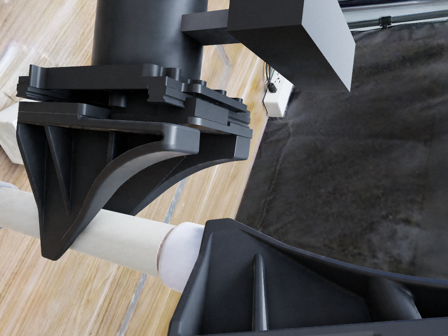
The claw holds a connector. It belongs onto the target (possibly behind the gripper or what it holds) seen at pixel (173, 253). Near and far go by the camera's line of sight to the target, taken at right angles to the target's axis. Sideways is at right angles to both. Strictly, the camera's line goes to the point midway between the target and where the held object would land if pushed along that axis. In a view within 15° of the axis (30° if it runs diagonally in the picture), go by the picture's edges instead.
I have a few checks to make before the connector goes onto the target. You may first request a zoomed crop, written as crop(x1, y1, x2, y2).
crop(140, 210, 250, 320)
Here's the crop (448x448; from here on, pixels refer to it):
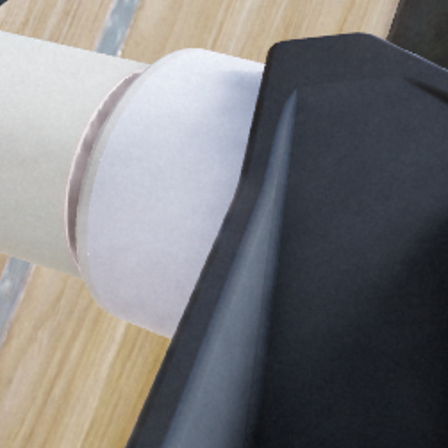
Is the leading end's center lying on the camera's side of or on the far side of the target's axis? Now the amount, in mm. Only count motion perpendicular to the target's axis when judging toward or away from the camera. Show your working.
Leading end at (163, 180), target at (138, 175)
Gap along the axis ≈ 1.6 mm
Pushed straight on, it lands at (153, 178)
Its miss has a component of 15.0 px away from the camera
Scale that way ≈ 4.45 px/mm
Offset = 15.0 / 4.45 = 3.4 mm
So: Far side, 3.4 mm
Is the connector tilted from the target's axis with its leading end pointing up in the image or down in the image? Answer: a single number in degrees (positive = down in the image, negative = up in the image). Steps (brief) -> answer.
Leading end at (163, 180)
10 mm back along its center line: (229, 201)
If it were straight, that would be at (231, 199)
The difference has a component of 2.5 px down in the image
At about 8.6 px/mm, that's 2.5 / 8.6 = 0.3 mm
Its rear end leans asin(0.3 / 10) = 2° that way, so its leading end points up in the image
So: -2
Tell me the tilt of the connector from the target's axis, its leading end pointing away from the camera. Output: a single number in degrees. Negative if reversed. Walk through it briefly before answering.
If it were straight, the connector would be seen about 57° from end-on
It's seen about 56° from end-on
Its rear end leans 57 - 56 = 1° towards the camera, so its leading end points away from the camera
So: 1
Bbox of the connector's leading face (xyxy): [72, 46, 241, 317]
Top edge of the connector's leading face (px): (204, 50)
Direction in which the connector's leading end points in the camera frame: [-0.86, -0.12, 0.50]
